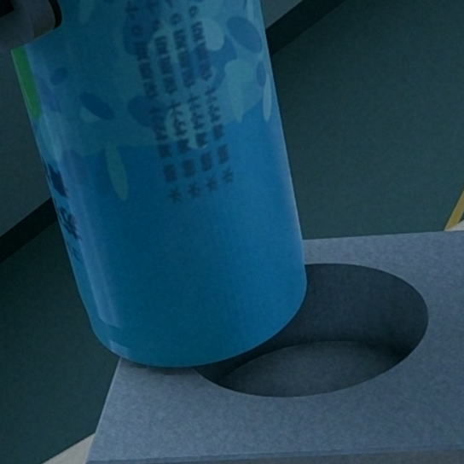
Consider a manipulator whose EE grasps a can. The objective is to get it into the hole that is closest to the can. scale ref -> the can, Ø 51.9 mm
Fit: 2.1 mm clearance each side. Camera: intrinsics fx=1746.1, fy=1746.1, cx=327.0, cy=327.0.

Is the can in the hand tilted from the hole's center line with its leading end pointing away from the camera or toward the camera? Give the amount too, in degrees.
Away, 7°

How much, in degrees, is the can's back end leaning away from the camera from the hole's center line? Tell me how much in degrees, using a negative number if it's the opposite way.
-7

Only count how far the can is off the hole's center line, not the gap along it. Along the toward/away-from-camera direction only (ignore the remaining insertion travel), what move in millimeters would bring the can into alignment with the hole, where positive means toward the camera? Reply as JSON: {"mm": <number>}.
{"mm": 13}

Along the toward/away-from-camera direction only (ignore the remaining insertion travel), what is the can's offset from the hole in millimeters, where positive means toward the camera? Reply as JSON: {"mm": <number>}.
{"mm": -13}

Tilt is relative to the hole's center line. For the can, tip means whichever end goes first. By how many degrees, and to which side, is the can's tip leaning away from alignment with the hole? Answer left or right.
2 degrees, right

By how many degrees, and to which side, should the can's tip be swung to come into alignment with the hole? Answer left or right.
2 degrees, left

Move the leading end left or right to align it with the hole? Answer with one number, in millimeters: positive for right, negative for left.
23

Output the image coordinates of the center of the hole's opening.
[305, 326]

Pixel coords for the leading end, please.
[198, 295]

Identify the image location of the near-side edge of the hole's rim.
[320, 394]

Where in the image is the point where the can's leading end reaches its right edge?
[306, 275]

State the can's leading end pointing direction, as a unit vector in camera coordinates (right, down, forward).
[0.13, 0.77, 0.63]

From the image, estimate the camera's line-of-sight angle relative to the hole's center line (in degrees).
58°

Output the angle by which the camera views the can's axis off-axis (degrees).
53°

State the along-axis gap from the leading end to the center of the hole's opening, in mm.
5 mm

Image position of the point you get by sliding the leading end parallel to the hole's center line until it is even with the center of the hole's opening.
[201, 314]

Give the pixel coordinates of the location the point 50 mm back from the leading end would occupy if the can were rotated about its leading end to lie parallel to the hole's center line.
[161, 99]
